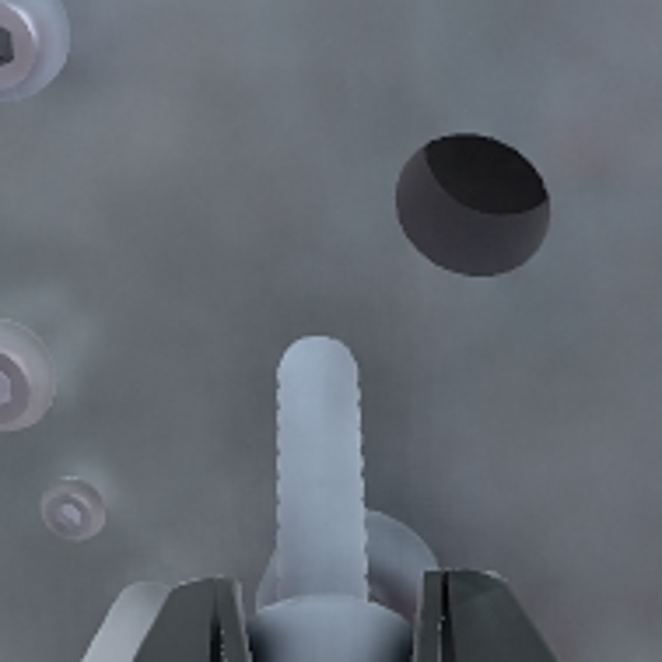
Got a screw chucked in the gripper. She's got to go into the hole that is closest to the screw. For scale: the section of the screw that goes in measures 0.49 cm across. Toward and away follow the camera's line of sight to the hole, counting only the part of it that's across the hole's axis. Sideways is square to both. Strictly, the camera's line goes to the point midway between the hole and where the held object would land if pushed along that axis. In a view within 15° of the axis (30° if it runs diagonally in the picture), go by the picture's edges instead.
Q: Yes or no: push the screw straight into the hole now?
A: No. Tilt the screw's tail end 18° left and 4° toward the camera, pivoting on its leading end. Shift the screw 4.6 mm right and 9.7 mm toward the camera. Then guide it straight in.
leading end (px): (317, 363)
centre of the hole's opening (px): (472, 206)
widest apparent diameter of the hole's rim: 159 px
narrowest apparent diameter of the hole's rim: 139 px
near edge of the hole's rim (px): (502, 141)
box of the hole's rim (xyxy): [396, 134, 551, 277]
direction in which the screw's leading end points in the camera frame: [-0.02, -0.48, 0.88]
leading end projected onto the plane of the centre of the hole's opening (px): (352, 294)
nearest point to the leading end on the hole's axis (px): (444, 271)
